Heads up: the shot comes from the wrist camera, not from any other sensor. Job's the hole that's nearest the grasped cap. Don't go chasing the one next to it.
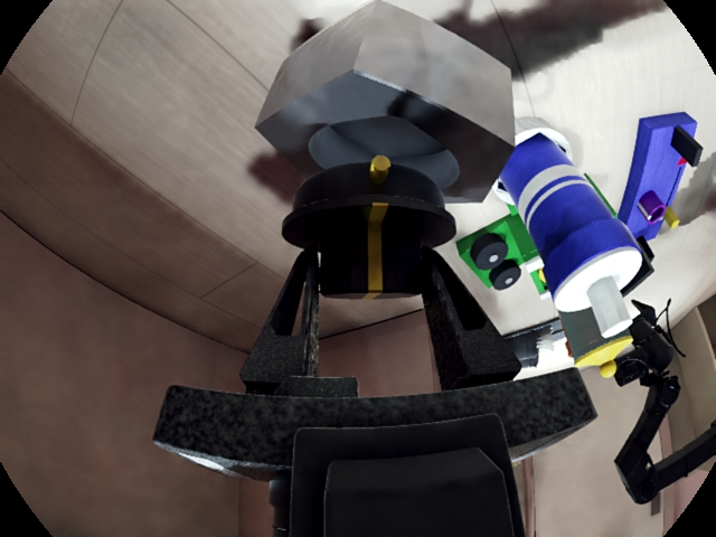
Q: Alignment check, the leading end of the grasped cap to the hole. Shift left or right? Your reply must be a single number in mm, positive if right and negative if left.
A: 3.6

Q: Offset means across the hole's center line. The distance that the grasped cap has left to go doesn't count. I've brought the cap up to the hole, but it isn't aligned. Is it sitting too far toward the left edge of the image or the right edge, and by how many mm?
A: The left edge, 3.6 mm

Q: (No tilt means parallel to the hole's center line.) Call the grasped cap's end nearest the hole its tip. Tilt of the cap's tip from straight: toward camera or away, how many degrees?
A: Away, 6°

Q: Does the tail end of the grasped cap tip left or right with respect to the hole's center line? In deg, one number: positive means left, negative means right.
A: -12

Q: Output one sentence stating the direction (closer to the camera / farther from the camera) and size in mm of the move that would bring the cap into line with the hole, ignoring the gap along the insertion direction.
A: Move it 8.9 mm farther from the camera.

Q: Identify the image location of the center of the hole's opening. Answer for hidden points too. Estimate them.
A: [382, 164]

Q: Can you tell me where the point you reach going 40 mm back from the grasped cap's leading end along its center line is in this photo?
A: [369, 282]

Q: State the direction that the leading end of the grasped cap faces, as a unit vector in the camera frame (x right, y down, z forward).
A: [0.00, -0.99, 0.16]

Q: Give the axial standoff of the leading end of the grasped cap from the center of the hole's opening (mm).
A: 23.1 mm

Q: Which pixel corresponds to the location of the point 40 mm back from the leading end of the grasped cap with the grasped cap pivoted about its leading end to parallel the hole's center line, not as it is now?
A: [351, 281]

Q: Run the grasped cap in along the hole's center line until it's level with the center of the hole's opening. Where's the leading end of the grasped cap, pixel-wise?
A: [377, 155]

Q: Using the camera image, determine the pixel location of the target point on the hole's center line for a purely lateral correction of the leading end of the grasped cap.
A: [374, 204]

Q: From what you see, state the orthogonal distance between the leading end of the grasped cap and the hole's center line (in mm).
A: 9.6 mm
